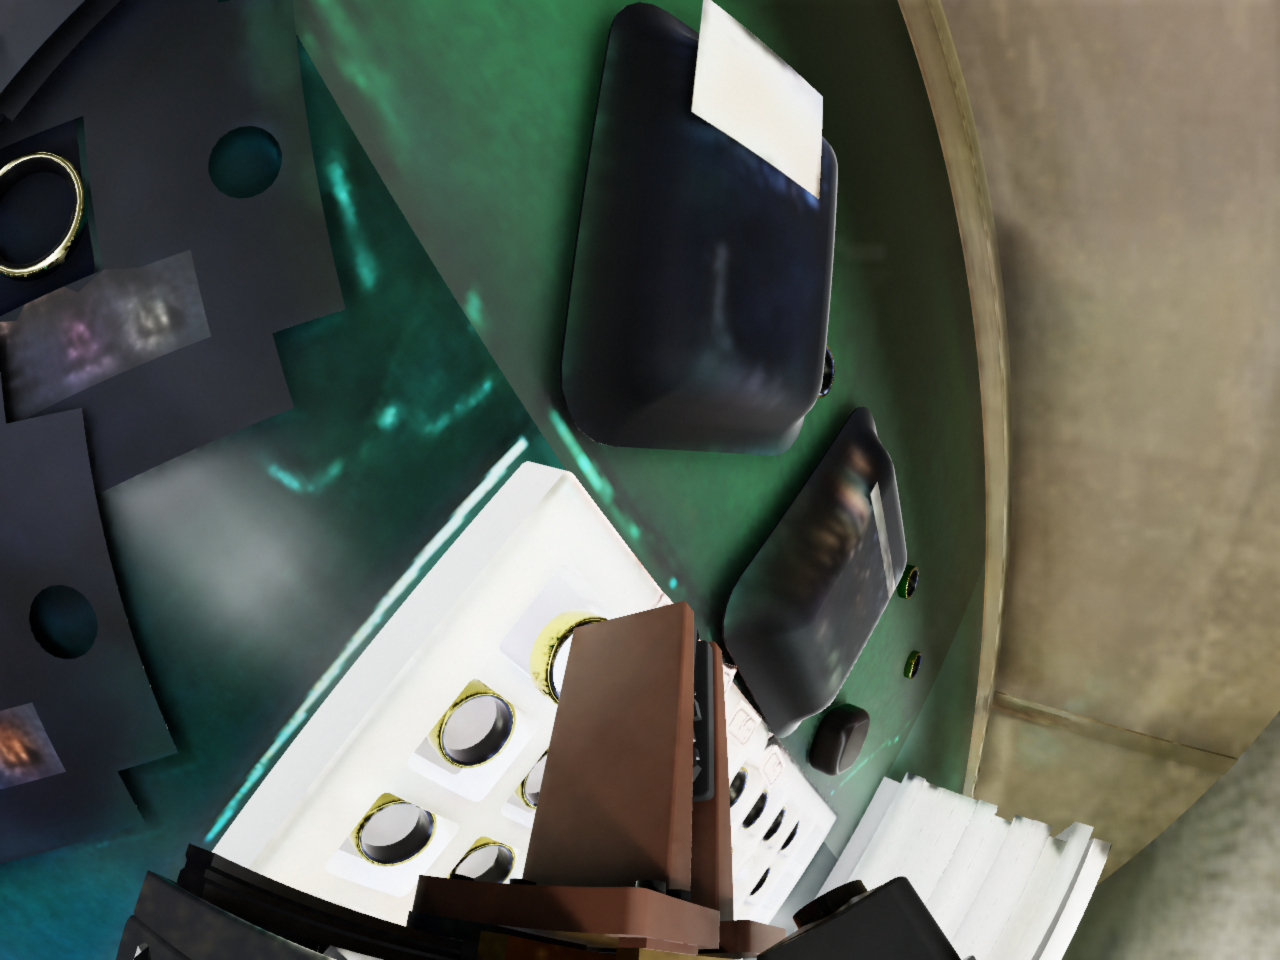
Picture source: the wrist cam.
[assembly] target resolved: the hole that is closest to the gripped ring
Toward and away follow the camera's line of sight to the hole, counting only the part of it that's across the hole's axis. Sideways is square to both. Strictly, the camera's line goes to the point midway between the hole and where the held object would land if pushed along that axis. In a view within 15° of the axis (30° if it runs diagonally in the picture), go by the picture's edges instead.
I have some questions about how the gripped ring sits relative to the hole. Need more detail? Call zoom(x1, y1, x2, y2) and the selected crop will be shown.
zoom(430, 500, 690, 760)
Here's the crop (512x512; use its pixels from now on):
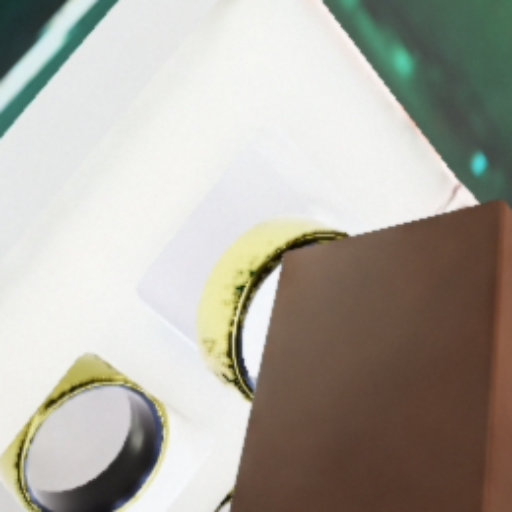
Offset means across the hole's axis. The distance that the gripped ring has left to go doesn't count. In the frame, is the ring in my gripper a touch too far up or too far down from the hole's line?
down
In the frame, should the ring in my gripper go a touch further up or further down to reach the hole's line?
up
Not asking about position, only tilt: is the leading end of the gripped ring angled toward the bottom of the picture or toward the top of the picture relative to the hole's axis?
Down
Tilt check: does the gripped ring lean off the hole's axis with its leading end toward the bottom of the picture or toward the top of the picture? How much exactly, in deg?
Down, 2 deg
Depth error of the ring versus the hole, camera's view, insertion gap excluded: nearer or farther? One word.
nearer
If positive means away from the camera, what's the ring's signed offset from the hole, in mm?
-2.6 mm
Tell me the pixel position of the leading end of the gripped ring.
[272, 304]
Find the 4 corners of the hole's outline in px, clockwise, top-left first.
[268, 118], [372, 233], [254, 391], [130, 292]
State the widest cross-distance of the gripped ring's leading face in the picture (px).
190 px
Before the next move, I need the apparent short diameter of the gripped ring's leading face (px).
138 px
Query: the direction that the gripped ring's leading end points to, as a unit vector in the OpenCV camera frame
[-0.70, -0.13, 0.70]
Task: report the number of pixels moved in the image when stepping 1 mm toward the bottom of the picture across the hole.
7.7
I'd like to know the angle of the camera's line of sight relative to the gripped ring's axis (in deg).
45 deg
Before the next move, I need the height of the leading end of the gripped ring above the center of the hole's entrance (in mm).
8.2 mm
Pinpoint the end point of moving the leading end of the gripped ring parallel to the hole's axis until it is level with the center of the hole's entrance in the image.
[232, 279]
